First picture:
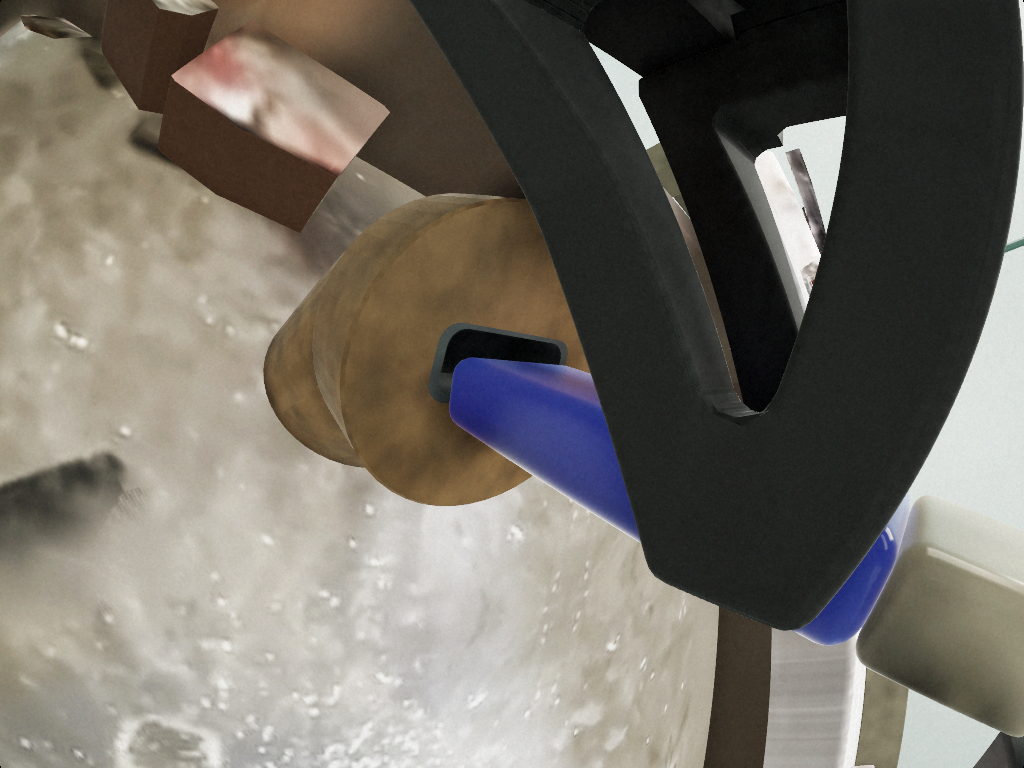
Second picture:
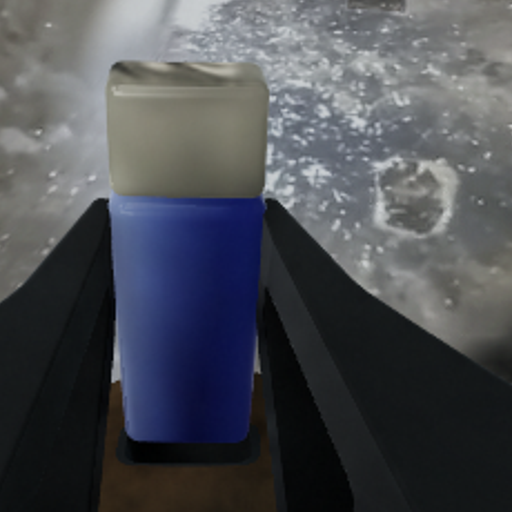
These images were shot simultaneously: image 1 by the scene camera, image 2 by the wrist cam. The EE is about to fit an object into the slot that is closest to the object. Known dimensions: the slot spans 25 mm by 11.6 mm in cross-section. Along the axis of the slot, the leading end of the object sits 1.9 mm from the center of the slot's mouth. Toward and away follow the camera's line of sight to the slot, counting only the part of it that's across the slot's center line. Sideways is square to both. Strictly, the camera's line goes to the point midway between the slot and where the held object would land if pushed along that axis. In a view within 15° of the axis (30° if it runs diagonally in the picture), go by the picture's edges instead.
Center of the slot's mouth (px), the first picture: [505, 369]
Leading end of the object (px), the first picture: [508, 390]
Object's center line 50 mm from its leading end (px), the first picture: [798, 521]
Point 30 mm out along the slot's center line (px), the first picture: [644, 456]
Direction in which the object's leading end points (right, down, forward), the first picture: [-0.56, -0.24, 0.80]
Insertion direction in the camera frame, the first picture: [-0.59, -0.39, 0.71]
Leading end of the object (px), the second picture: [186, 428]
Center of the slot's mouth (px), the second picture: [188, 444]
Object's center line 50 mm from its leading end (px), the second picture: [191, 239]
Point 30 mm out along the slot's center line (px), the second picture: [177, 330]
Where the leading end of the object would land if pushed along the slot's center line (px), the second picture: [187, 434]
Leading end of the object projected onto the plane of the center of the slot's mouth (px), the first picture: [501, 385]
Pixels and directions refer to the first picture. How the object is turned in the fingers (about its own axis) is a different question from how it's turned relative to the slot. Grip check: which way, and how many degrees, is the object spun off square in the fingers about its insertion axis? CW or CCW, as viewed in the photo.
CW 2°
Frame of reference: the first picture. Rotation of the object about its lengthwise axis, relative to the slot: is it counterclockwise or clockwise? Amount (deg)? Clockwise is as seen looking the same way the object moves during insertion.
Counterclockwise, 3°
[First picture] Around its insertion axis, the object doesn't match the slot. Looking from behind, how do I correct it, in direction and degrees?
Clockwise by 3°
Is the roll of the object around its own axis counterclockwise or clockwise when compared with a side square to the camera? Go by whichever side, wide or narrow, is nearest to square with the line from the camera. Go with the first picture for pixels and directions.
Counterclockwise
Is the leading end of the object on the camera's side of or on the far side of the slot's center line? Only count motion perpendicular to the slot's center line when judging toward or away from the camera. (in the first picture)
Far side
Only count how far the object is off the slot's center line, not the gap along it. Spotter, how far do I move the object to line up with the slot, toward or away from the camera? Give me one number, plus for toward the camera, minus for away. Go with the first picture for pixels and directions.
+1.4 mm
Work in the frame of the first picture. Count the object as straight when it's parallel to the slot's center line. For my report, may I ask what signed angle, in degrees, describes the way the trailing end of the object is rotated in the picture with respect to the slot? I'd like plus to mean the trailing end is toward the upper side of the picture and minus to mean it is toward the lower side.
+6°
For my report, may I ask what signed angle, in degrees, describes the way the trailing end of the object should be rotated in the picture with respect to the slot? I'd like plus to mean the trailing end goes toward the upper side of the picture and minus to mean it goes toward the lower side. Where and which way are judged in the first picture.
-6°
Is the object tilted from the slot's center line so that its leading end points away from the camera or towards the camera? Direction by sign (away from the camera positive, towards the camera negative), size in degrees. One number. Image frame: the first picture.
8
